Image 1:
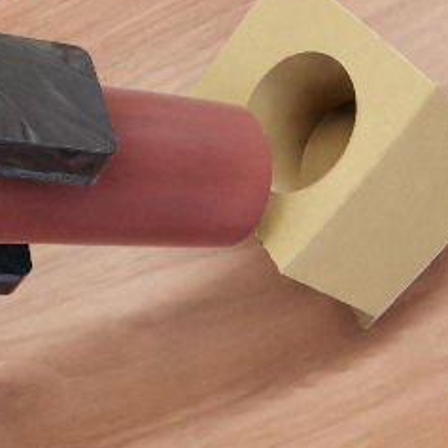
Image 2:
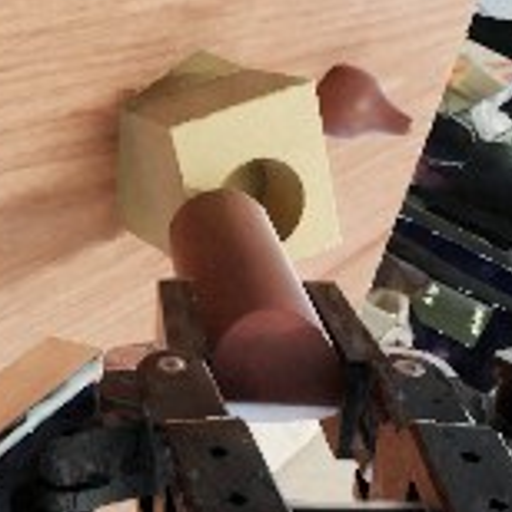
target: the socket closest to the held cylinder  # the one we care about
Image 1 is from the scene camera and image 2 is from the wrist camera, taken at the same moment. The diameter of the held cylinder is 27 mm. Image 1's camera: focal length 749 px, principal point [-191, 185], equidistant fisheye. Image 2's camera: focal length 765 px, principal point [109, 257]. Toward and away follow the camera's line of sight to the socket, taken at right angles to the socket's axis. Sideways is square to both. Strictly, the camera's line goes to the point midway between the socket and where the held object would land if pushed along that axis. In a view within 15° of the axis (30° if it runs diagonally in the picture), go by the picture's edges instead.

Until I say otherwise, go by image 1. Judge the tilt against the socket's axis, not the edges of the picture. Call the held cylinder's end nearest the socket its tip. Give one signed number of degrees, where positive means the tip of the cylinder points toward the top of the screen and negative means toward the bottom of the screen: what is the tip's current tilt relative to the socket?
17

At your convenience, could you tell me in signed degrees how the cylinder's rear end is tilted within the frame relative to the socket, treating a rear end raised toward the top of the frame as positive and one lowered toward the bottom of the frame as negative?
-17°

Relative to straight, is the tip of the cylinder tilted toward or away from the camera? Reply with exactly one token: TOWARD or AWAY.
TOWARD

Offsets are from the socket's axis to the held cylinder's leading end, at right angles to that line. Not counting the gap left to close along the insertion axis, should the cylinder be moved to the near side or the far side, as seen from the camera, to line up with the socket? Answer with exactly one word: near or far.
near

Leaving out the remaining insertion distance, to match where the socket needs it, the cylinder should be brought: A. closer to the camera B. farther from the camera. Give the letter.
A

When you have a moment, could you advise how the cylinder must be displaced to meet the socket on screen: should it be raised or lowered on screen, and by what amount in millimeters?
Raised, 15.7 mm

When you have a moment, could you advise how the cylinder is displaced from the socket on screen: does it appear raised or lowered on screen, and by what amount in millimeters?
Lowered, 15.7 mm
